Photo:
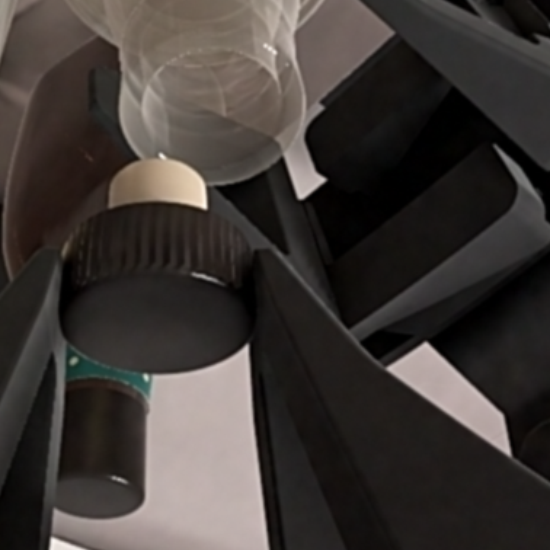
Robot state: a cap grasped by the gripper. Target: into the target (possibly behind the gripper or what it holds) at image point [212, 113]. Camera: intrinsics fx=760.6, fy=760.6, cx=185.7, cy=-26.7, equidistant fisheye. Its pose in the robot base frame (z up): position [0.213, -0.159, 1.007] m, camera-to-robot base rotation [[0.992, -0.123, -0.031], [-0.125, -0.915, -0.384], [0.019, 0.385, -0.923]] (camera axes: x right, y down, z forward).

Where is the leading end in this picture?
[157, 188]
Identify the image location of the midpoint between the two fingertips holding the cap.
[157, 279]
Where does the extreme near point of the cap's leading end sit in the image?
[155, 154]
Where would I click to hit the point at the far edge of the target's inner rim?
[213, 170]
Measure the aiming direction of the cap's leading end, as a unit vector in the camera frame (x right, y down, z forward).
[-0.02, -0.52, 0.86]
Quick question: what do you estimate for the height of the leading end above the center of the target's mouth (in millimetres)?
4.8
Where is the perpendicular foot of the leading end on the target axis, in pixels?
[214, 130]
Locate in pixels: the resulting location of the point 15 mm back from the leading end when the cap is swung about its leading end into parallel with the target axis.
[156, 251]
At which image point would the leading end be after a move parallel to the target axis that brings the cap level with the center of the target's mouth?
[158, 170]
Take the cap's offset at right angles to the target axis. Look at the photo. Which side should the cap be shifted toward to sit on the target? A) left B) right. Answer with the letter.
B
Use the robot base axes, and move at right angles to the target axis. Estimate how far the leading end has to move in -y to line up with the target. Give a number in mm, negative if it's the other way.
-10.1
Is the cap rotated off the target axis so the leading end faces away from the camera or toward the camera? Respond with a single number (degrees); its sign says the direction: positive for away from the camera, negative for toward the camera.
-8
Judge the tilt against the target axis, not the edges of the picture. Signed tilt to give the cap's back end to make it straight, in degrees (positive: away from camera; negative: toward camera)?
-8°
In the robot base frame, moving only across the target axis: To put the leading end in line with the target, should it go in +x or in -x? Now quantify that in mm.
10.3 mm +x
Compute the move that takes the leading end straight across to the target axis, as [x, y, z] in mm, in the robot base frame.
[10.3, 10.1, 0.0]
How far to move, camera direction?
11.1 mm toward the camera.
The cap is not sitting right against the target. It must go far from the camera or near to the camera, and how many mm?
Near to the camera, by 11.1 mm.
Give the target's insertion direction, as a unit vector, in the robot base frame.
[0.00, 0.00, -1.00]
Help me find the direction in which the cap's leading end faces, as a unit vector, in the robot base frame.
[0.01, 0.15, -0.99]
